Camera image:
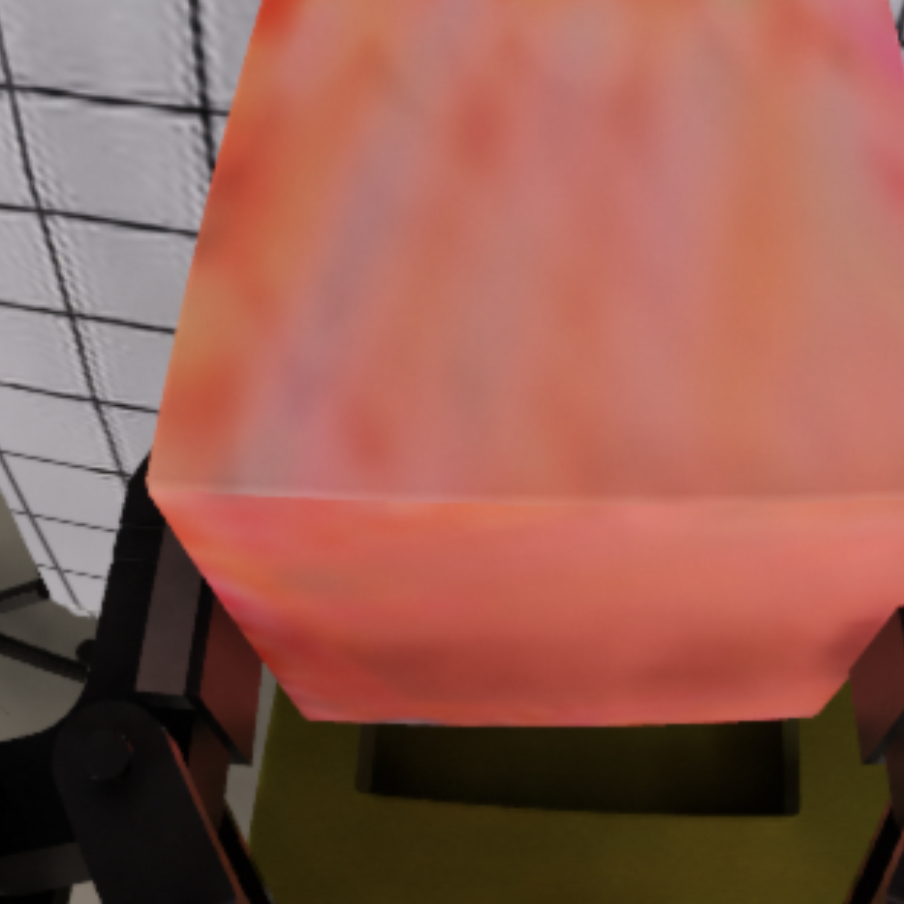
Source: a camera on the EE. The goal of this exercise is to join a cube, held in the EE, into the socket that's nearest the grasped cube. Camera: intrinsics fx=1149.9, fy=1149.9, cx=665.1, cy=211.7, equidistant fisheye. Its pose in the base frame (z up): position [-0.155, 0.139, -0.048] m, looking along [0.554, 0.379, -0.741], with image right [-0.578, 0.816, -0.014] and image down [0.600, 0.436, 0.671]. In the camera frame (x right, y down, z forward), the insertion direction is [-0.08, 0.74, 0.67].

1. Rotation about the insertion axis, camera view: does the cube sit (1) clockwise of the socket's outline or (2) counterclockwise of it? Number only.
2
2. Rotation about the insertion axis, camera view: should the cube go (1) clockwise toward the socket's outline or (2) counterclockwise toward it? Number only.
1
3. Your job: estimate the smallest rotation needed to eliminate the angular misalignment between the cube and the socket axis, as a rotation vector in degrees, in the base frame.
[4, -6, 1]
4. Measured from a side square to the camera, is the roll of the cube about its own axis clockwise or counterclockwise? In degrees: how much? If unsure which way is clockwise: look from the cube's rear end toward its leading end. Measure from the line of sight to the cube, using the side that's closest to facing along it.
2 degrees counterclockwise
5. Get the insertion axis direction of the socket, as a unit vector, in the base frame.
[0.86, 0.51, 0.00]
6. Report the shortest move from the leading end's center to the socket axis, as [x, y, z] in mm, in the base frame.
[-2.7, 4.5, -0.4]
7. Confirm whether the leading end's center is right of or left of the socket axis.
Left
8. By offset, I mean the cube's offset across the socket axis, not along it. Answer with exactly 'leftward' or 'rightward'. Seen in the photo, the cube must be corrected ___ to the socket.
rightward
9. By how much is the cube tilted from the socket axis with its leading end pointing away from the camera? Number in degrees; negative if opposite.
7
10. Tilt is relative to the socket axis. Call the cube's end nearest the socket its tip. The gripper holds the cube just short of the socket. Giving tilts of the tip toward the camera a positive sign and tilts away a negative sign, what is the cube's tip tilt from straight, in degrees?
-7°
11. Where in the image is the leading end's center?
x=552, y=497
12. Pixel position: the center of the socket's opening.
x=582, y=616
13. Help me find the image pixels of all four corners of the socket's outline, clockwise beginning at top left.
x=399, y=436, x=784, y=458, x=809, y=815, x=340, y=791
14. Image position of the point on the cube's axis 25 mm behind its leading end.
x=555, y=410
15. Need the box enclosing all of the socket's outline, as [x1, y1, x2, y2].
[340, 436, 809, 815]
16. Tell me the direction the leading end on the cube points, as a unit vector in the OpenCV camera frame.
[-0.10, 0.65, 0.76]
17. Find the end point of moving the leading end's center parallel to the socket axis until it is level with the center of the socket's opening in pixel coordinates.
x=552, y=616
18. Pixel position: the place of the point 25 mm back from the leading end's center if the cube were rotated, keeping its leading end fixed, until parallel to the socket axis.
x=553, y=390
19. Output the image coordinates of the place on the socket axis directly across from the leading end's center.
x=588, y=497
